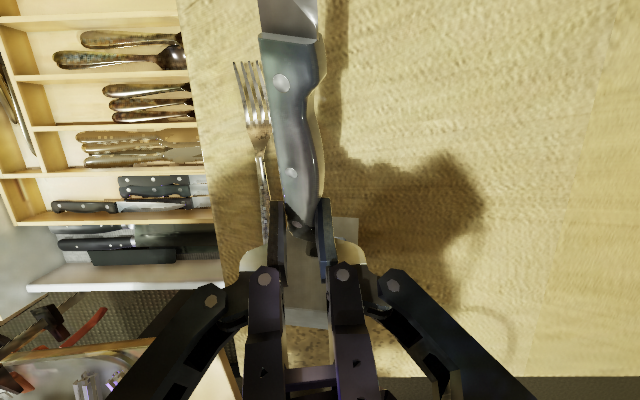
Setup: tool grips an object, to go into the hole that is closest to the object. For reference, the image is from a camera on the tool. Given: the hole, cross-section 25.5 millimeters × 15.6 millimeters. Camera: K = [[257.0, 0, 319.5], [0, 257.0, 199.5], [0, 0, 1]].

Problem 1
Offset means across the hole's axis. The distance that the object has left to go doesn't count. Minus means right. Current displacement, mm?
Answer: 10.1 mm
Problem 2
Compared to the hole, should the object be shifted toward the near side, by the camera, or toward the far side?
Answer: Toward the near side, 3.5 mm.
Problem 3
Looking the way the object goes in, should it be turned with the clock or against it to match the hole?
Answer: Against it
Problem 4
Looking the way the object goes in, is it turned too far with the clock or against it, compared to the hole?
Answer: With it
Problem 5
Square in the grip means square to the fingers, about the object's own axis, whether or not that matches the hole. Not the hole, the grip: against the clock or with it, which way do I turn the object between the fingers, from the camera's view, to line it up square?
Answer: against
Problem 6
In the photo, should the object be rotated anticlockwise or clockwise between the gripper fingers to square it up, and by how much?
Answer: It should be rotated 25° anticlockwise between the fingers.
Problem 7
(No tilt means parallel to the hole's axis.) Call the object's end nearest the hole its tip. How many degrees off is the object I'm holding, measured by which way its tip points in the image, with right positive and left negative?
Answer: -4°
